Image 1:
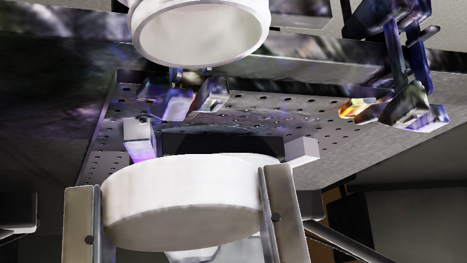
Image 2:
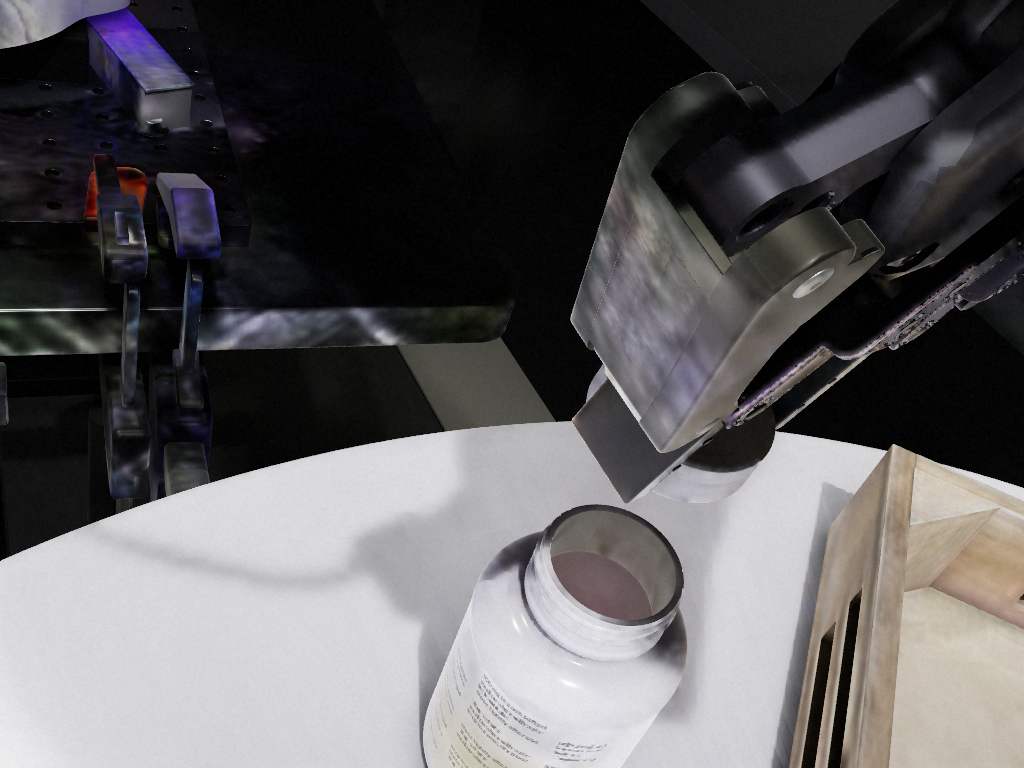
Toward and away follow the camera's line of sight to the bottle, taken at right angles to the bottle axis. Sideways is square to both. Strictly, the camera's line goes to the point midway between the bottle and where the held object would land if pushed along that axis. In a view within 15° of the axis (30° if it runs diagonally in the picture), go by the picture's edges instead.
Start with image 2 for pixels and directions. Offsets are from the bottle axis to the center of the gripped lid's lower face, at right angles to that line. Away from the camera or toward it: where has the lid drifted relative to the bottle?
Away from it

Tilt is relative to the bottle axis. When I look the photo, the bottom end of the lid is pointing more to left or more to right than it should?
left

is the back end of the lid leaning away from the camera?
no

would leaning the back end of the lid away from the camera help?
yes

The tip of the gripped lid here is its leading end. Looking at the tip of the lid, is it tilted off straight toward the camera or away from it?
Away
